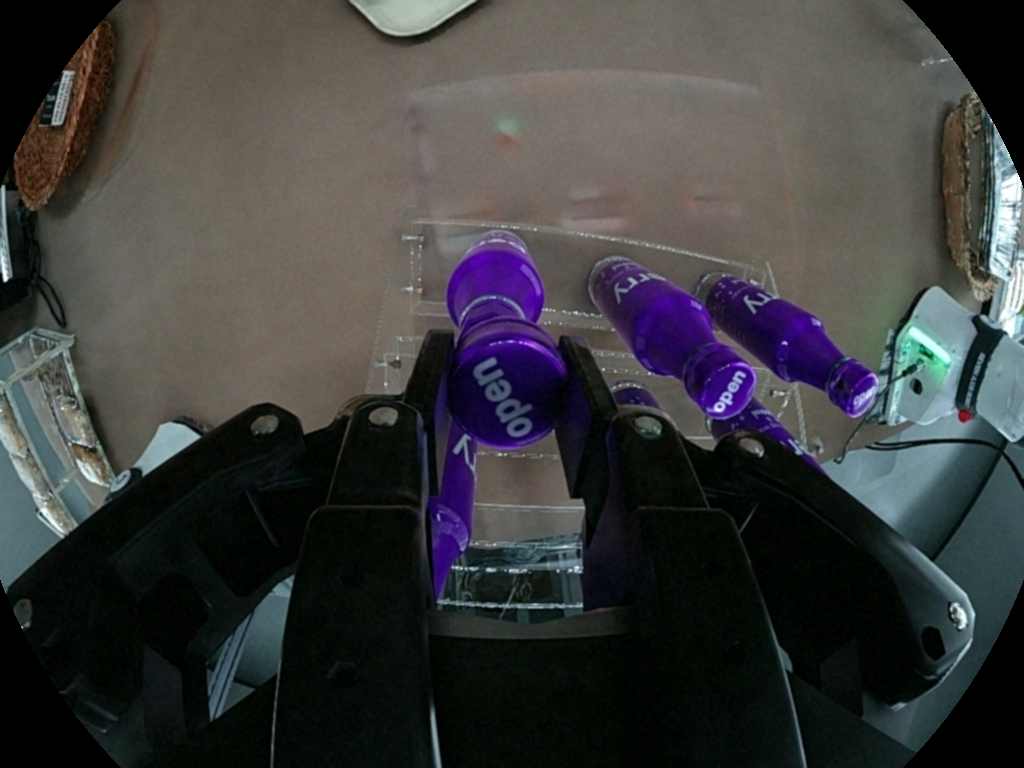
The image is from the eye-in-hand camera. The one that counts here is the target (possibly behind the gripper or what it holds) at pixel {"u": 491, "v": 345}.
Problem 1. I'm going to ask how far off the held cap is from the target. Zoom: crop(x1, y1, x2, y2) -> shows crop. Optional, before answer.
crop(420, 240, 630, 450)
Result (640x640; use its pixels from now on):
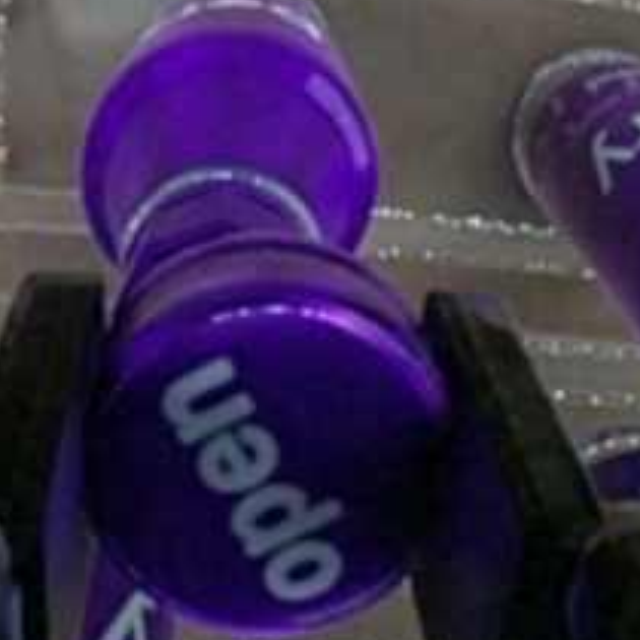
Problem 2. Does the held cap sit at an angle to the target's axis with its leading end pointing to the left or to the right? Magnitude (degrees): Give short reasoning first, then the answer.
Leading end at (263,399)
10 mm back along its center line: (267,442)
If it were straight, that would be at (264,456)
The difference has a component of 1.9 px to the right
At about 12.88 px/mm, that's 1.9 / 12.88 = 0.1 mm
Its rear end leans asin(0.1 / 10) = 1° that way, so its leading end points to the left
=> left, 1°
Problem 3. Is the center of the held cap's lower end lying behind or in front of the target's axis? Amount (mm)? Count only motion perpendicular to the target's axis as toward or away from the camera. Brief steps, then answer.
Leading end at (263,399), target at (217,320)
Gap along the axis ≈ 32.2 mm
Pushed straight on, it lands at (261,271)
Its miss has a component of 50.4 px toward the viewer
Scale that way ≈ 8.32 px/mm
Offset = 50.4 / 8.32 = 6.1 mm
=> in front, 6.1 mm
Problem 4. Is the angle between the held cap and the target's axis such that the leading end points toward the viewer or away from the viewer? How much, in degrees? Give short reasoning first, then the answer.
If it were straight, the held cap would be seen about 26° from end-on
It's seen about 19° from end-on
Its rear end leans 26 - 19 = 7° toward the viewer, so its leading end points away from the viewer
=> away, 7°
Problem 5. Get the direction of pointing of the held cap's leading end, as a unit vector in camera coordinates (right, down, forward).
[-0.04, -0.36, 0.93]
